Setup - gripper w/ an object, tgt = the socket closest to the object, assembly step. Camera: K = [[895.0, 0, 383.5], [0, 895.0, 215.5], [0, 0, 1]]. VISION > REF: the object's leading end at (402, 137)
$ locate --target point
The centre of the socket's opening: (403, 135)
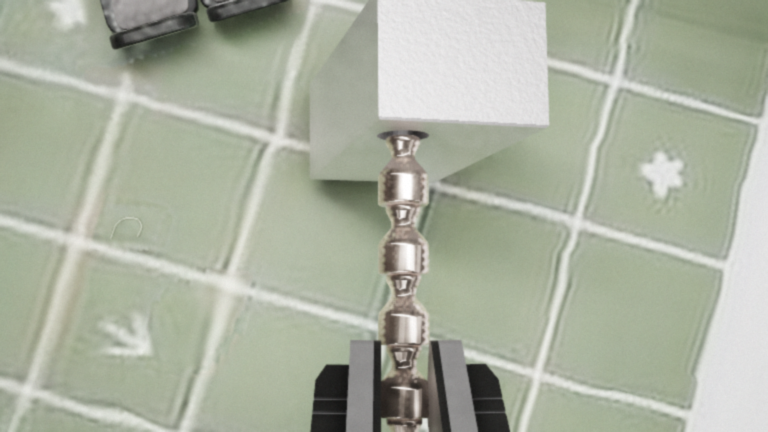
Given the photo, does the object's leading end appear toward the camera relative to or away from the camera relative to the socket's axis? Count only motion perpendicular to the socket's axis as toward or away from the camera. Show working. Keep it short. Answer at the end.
Leading end at (402, 137), socket at (403, 135)
Gap along the axis ≈ 1.4 mm
Pushed straight in, it lands at (402, 131)
Its miss has a component of 4.1 px toward the camera
Scale that way ≈ 0.9 px/mm
Offset = 4.1 / 0.9 = 4.6 mm
Answer: Toward
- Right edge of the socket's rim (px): (429, 135)
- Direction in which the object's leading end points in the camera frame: [0.00, -0.99, 0.13]
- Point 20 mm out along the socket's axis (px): (404, 220)
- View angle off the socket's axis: 78°
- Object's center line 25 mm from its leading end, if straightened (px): (404, 245)
